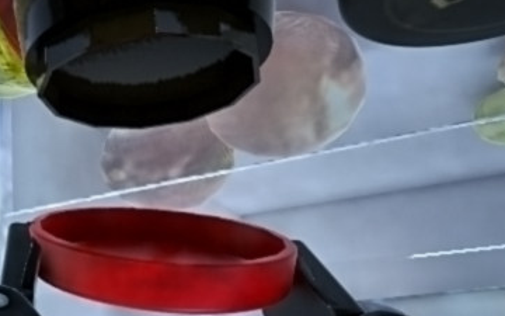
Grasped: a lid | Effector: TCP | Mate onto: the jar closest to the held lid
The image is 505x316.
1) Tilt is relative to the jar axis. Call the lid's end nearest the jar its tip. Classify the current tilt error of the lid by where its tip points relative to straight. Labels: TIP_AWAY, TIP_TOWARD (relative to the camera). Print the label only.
TIP_TOWARD

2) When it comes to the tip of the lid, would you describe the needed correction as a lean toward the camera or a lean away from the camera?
Away

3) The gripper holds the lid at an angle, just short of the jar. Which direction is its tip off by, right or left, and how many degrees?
Right, 9 degrees
